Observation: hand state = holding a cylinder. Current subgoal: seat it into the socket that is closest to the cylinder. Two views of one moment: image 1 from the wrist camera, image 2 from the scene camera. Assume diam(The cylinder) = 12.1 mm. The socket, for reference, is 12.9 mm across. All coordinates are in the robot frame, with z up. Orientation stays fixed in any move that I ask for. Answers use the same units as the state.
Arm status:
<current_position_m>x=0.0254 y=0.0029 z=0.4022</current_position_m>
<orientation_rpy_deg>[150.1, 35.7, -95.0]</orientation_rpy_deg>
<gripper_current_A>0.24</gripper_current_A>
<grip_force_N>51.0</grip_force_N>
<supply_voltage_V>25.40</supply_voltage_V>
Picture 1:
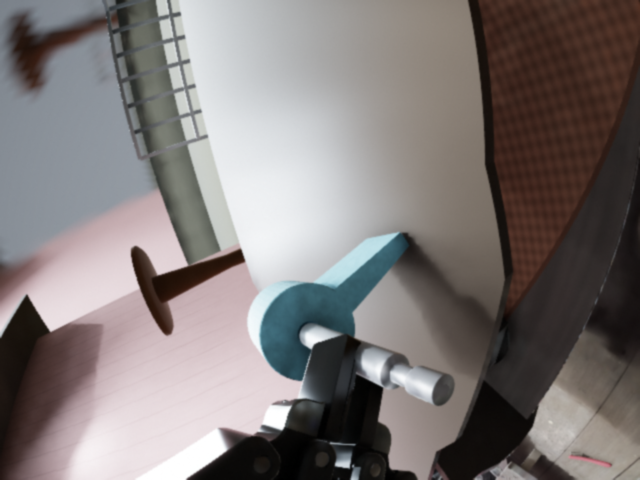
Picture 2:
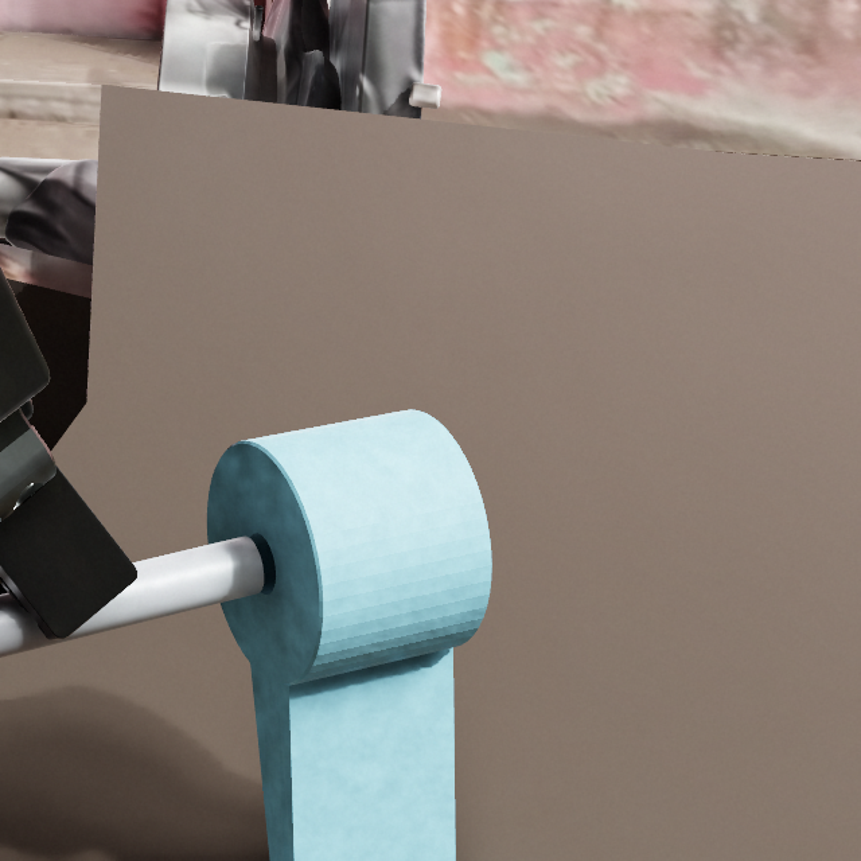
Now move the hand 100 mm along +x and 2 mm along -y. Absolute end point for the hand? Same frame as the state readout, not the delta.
x=0.1254 y=0.0009 z=0.4022
